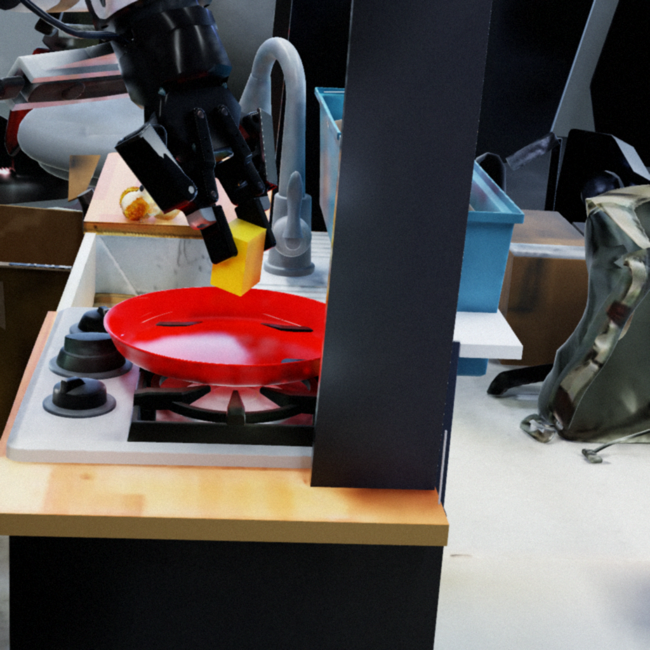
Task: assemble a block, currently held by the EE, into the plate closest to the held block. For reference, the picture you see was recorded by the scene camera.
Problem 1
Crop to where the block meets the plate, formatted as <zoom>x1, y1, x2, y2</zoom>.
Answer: <zoom>0, 40, 400, 440</zoom>
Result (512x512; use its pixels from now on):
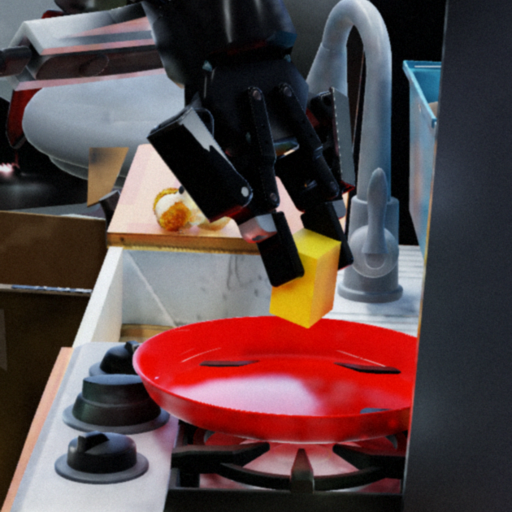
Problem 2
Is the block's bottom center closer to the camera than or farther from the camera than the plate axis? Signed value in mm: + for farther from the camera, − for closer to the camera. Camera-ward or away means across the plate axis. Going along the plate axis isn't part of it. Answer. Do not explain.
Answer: -2
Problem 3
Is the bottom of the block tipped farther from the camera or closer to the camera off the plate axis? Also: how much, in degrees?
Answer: farther, 3 degrees
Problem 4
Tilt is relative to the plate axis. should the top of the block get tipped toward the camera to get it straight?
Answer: no
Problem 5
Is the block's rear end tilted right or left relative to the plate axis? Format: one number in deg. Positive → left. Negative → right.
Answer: -4
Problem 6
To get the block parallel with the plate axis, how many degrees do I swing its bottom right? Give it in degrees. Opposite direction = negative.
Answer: 4
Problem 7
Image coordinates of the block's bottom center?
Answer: (301, 311)
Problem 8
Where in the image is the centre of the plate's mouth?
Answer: (297, 361)
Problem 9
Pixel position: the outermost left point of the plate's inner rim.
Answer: (136, 354)
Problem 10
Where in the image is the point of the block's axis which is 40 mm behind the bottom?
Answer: (309, 242)
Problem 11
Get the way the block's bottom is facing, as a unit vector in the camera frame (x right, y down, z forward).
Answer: [-0.14, 0.93, 0.35]
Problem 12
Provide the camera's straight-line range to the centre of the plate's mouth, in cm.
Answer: 99.8 cm
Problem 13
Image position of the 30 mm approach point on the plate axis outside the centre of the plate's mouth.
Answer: (300, 310)
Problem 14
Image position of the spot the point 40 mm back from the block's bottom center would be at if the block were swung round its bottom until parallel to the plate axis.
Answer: (304, 241)
